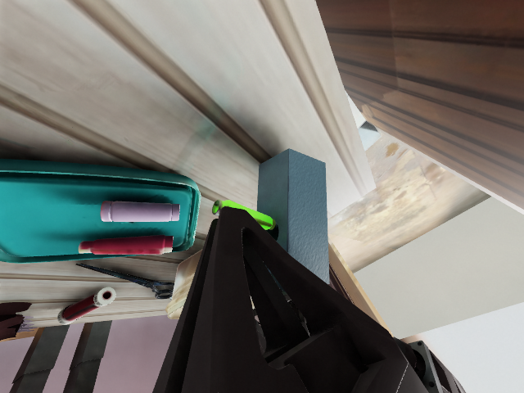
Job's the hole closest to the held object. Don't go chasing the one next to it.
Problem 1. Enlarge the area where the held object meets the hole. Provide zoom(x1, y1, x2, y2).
zoom(220, 170, 320, 270)
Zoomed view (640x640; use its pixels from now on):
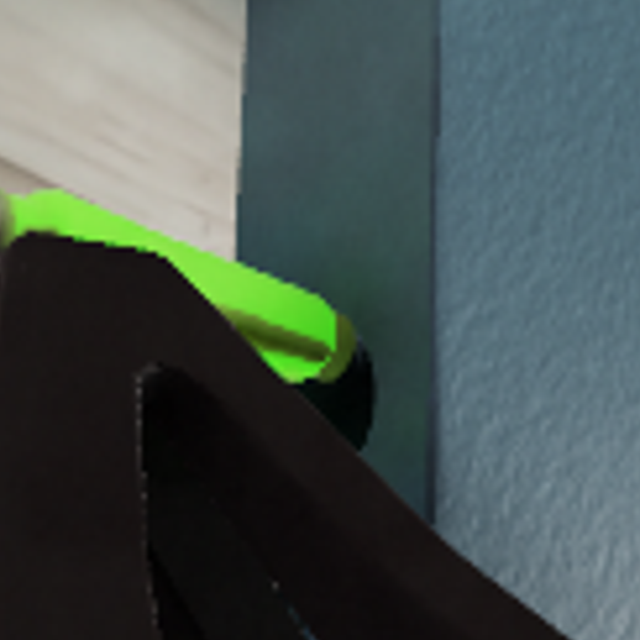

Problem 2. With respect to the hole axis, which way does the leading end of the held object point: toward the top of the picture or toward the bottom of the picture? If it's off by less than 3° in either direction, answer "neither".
Down

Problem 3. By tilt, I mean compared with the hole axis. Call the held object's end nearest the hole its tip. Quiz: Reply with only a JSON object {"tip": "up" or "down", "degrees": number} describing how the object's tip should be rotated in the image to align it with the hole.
{"tip": "up", "degrees": 10}

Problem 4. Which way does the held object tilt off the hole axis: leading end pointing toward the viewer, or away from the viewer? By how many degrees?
Away, 8°

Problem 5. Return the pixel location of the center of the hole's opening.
[331, 394]

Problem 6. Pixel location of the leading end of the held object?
[331, 347]

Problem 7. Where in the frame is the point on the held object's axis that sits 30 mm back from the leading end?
[97, 271]

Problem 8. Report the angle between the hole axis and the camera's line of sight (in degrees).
53°

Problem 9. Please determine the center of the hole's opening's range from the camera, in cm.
11.5 cm

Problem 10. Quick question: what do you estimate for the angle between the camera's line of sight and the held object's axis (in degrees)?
46°

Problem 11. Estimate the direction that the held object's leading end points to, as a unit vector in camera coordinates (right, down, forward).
[0.73, 0.33, 0.60]

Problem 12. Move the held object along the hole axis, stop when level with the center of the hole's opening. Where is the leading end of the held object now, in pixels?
[338, 347]
